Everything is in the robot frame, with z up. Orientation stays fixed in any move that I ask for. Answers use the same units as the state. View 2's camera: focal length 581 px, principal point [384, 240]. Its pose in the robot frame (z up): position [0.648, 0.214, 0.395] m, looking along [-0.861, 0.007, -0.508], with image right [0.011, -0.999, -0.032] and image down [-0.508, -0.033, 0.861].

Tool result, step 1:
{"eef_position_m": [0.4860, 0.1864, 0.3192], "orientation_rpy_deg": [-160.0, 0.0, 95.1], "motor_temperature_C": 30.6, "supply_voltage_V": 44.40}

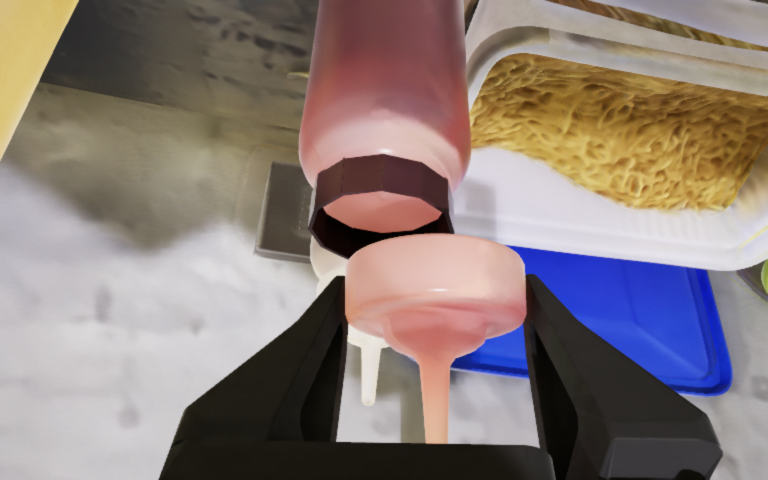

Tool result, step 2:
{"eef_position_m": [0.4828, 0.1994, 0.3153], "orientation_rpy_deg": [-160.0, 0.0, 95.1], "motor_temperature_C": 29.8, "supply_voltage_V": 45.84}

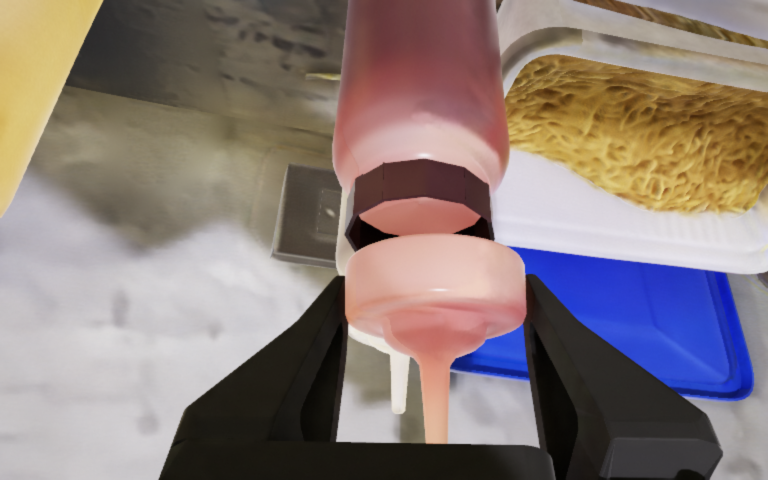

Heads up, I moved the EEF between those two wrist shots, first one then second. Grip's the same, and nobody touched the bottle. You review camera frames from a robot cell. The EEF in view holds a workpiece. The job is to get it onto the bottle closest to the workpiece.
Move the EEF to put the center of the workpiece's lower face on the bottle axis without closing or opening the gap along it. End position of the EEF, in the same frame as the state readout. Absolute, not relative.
[0.4717, 0.2030, 0.3153]
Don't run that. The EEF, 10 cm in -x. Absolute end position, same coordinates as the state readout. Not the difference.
[0.3828, 0.1994, 0.3153]
